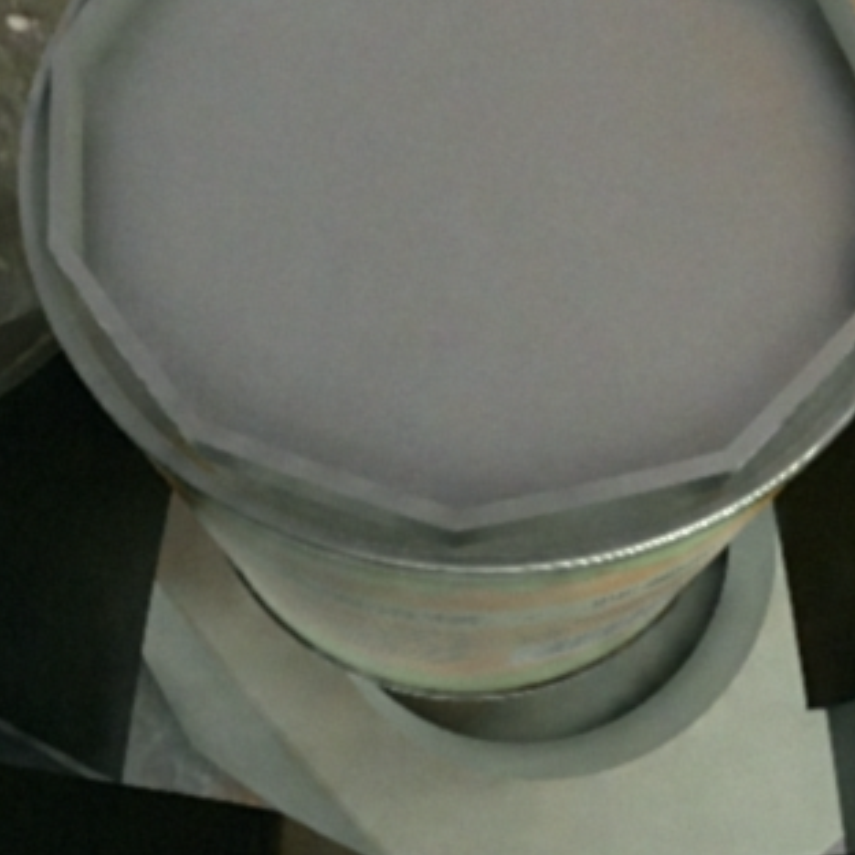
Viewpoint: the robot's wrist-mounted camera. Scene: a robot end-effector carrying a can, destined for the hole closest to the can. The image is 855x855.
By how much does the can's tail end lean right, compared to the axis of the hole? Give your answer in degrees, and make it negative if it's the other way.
-6.1

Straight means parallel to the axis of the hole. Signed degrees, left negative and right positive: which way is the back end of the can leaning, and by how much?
-6.1°

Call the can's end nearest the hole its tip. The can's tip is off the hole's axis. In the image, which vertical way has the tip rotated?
Down

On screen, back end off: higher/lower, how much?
Higher, 19.4°

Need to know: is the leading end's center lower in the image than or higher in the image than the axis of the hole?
higher

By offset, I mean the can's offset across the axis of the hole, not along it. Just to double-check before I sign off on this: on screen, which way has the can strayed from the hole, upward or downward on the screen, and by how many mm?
Upward, 21.6 mm
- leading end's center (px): x=467, y=435
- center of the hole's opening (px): x=557, y=560
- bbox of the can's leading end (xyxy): [202, 208, 728, 699]

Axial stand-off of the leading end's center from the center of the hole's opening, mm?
Unclear from nearly end-on: about 13 to 33 mm. A side view would settle it.
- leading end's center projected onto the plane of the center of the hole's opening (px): x=450, y=434
